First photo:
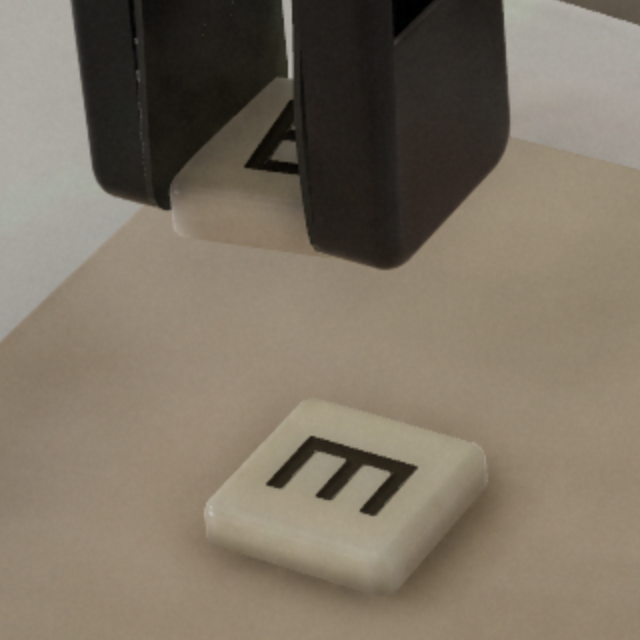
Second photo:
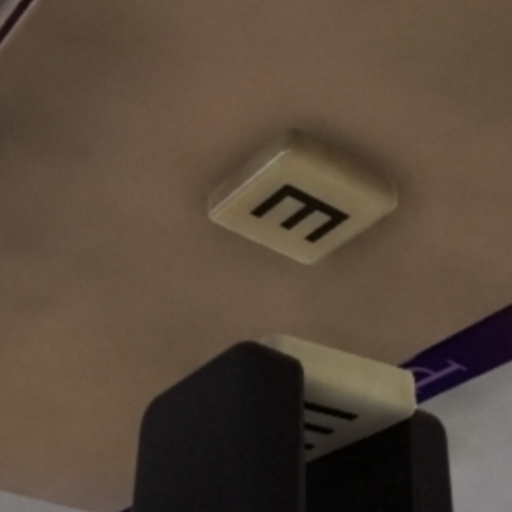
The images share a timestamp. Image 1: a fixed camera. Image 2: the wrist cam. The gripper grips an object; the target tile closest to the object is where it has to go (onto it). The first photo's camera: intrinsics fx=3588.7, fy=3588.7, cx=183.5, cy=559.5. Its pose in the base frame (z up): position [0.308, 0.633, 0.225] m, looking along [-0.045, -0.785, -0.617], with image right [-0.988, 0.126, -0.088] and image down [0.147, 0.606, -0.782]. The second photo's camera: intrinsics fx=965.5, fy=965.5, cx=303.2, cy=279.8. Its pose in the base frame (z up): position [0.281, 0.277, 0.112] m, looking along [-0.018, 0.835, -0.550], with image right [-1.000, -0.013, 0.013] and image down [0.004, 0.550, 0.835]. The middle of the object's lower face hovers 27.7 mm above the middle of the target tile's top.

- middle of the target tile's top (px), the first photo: x=344, y=474
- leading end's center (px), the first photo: x=315, y=190
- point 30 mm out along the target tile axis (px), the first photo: x=323, y=188
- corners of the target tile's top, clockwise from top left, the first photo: x=305, y=389, x=493, y=442, x=386, y=565, x=194, y=506
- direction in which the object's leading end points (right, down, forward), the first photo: [0.10, 0.78, 0.62]
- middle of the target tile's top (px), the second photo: x=302, y=214
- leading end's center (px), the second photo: x=303, y=386
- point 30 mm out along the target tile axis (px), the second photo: x=305, y=417
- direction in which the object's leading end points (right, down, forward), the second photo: [0.00, -0.84, 0.55]
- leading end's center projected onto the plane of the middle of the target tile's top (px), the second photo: x=300, y=198
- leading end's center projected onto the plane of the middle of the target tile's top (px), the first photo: x=336, y=452

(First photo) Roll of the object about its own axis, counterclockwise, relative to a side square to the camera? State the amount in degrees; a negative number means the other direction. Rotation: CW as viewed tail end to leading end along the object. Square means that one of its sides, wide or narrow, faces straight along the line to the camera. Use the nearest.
-23.5

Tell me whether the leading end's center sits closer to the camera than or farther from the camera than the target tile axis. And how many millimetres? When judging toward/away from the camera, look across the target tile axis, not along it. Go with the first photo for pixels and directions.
3.4 mm farther

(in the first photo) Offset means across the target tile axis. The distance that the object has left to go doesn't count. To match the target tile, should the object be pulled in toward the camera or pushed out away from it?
Pulled in

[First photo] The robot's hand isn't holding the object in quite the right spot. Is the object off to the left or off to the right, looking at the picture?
It's off to the left.

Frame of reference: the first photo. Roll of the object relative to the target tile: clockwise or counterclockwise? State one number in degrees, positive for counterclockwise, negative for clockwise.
9.5
